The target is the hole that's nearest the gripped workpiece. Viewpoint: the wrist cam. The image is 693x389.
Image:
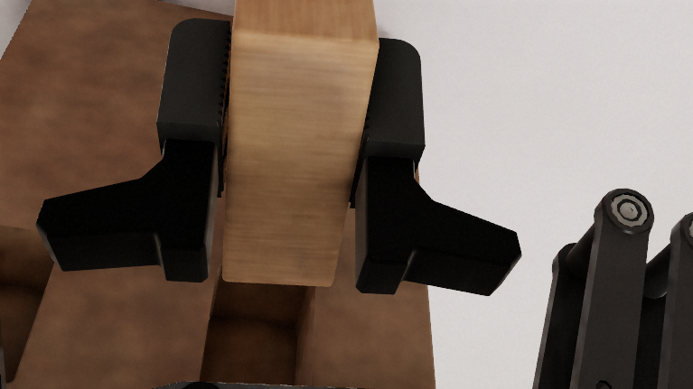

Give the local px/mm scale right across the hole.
5.4
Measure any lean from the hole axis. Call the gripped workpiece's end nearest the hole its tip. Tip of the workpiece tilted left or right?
Right
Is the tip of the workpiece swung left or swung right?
It's swung right.
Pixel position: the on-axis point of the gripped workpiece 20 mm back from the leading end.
(289,124)
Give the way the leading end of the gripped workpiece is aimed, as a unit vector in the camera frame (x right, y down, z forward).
[-0.14, 0.71, 0.69]
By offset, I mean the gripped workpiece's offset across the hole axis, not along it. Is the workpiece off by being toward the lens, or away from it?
Away from the lens, 5 mm.
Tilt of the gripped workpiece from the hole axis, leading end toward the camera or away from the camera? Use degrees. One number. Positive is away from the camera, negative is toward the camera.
-1
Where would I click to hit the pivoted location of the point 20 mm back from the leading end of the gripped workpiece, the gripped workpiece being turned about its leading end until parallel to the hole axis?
(302,129)
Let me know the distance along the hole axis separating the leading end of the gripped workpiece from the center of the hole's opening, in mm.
27
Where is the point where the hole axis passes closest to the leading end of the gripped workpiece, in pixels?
(287,242)
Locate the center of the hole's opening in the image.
(261,334)
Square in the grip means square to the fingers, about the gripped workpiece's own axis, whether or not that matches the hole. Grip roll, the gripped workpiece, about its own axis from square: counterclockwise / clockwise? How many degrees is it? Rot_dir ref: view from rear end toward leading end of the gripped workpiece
1° counterclockwise
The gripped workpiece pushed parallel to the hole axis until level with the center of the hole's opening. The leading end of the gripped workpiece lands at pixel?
(254,310)
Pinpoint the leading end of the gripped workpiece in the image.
(279,217)
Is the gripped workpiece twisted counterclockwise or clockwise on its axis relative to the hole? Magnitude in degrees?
3° counterclockwise
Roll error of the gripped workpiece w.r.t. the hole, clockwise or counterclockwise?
Counterclockwise
